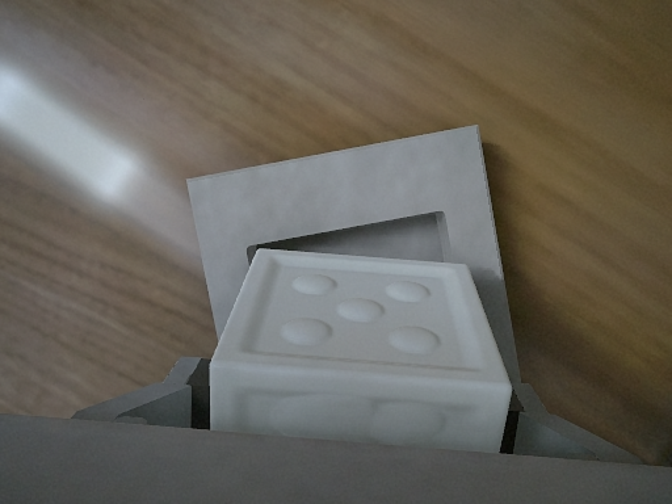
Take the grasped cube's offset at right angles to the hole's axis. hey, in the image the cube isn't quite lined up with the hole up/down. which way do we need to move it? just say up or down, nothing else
up
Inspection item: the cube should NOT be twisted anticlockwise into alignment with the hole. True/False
False
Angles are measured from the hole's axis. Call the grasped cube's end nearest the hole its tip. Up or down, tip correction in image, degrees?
Down 19°
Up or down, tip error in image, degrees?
Up 19°
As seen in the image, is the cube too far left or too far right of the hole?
Too far left
